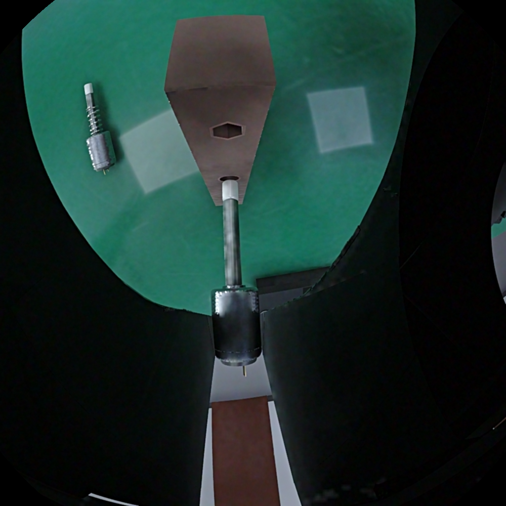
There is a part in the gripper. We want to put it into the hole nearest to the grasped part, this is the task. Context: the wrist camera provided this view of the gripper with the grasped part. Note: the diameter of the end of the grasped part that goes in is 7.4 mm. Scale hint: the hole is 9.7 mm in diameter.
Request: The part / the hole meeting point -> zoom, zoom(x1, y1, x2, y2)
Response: zoom(180, 150, 280, 250)
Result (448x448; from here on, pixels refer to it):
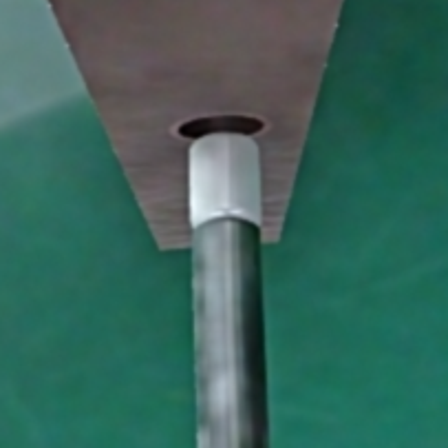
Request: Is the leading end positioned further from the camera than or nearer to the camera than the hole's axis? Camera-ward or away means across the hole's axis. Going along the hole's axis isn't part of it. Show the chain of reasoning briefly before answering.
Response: Leading end at (224, 144), hole at (220, 128)
Gap along the axis ≈ 2.8 mm
Pushed straight in, it lands at (222, 120)
Its miss has a component of 7.8 px nearer to the camera
Scale that way ≈ 2.55 px/mm
Offset = 7.8 / 2.55 = 3.1 mm
Answer: nearer
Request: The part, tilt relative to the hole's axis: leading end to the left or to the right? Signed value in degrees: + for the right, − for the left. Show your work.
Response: Leading end at (224, 144)
30 mm back along its center line: (232, 415)
If it were straight, that would be at (241, 421)
The difference has a component of 7.7 px to the left
At about 9.69 px/mm, that's 7.7 / 9.69 = 0.8 mm
Its back end leans asin(0.8 / 30) = 2° that way, so its leading end points to the right
Answer: +2
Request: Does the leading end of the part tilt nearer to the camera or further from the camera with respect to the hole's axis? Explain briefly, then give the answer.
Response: If it were straight, the part would be seen about 75° from end-on
It's seen about 63° from end-on
Its back end leans 75 - 63 = 12° nearer to the camera, so its leading end points further from the camera
Answer: further
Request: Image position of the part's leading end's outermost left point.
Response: (190, 145)
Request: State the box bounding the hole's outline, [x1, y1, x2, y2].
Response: [178, 115, 264, 140]
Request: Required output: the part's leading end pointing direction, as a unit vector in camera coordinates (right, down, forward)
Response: [-0.06, -0.99, 0.15]
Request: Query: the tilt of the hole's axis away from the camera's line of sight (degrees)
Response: 74°
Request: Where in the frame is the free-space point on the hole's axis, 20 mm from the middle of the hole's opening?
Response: (231, 304)
